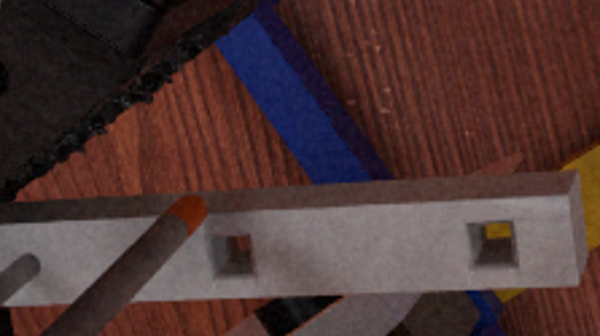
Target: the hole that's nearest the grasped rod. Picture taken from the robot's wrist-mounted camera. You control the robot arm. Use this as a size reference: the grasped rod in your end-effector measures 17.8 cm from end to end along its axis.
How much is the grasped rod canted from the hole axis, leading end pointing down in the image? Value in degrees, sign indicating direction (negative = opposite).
-1
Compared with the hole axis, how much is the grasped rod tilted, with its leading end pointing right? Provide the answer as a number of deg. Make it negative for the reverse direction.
-1
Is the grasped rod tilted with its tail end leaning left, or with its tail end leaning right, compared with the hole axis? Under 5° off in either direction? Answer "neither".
neither
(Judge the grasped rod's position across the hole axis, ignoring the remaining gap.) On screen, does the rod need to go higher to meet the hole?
No
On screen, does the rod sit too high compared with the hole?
Yes
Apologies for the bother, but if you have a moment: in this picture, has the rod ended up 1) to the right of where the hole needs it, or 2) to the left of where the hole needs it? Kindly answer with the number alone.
2
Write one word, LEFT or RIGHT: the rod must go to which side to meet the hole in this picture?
RIGHT
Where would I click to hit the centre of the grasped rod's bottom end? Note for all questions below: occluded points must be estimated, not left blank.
(197, 203)
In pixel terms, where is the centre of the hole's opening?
(231, 256)
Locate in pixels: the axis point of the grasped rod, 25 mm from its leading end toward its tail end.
(149, 253)
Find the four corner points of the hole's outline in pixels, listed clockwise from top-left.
(208, 237), (248, 235), (253, 275), (214, 277)
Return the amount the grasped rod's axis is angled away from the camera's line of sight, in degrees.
23
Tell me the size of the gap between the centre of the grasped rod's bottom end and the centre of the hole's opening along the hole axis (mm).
0.8
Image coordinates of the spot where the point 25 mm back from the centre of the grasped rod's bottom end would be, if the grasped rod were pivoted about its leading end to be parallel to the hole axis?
(146, 249)
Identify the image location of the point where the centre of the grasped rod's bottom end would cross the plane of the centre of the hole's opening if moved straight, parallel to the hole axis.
(199, 202)
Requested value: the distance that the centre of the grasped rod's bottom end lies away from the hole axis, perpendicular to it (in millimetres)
9.7
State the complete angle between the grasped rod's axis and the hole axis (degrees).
2
